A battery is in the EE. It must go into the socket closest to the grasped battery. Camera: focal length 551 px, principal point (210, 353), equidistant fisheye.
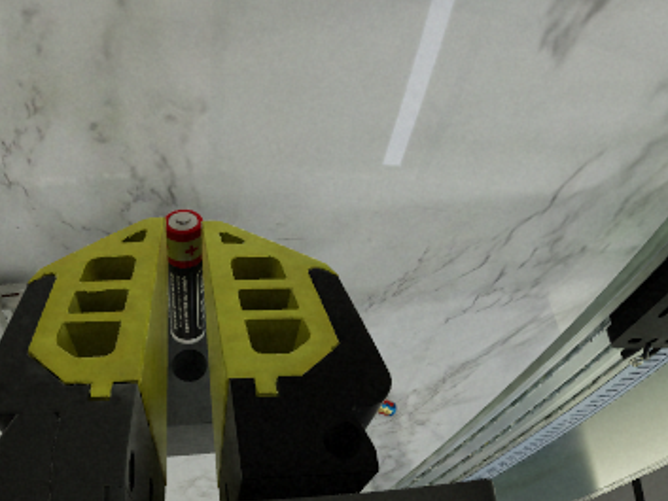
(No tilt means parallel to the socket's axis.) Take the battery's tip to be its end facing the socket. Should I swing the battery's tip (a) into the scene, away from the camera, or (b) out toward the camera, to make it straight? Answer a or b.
a

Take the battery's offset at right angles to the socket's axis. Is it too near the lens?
No

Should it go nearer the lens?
Yes

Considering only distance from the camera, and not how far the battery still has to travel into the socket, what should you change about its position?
Move it closer to the camera
